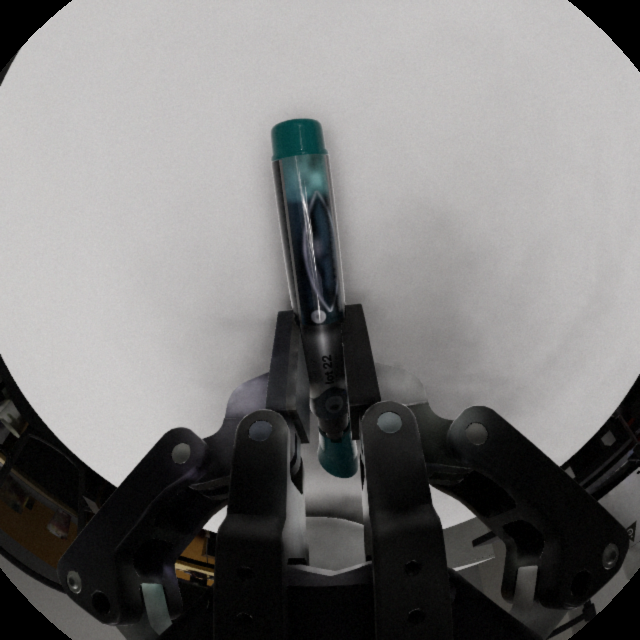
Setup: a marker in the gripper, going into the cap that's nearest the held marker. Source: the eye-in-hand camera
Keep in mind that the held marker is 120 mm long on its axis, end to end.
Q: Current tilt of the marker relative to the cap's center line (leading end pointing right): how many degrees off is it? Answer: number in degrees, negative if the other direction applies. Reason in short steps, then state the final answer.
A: Leading end at (337, 441)
50 mm back along its center line: (326, 349)
If it were straight, that would be at (323, 354)
The difference has a component of 3.8 px right
At about 3.04 px/mm, that's 3.8 / 3.04 = 1.2 mm
Its rear end leans asin(1.2 / 50) = 1° that way, so its leading end points left
So: -1
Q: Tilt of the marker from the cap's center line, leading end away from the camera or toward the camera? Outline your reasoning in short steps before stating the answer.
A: If it were straight, the marker would be seen about 34° from end-on
It's seen about 37° from end-on
Its rear end leans 37 - 34 = 3° away from the camera, so its leading end points toward the camera
So: Toward
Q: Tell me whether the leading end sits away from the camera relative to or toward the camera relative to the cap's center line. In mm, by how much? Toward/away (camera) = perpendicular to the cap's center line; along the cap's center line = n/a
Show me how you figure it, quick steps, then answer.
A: Leading end at (337, 441), cap at (335, 425)
Gap along the axis ≈ 0.8 mm
Pushed straight in, it lands at (337, 441)
Its miss has a component of 16.7 px toward the camera
Scale that way ≈ 1.72 px/mm
Offset = 16.7 / 1.72 = 9.7 mm
So: 9.7 mm toward
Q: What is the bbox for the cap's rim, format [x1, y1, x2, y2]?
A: [321, 414, 349, 436]
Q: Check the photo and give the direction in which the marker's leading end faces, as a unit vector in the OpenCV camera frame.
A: [0.11, 0.88, 0.46]
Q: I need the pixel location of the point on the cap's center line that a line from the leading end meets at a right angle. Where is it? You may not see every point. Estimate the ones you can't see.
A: (335, 424)
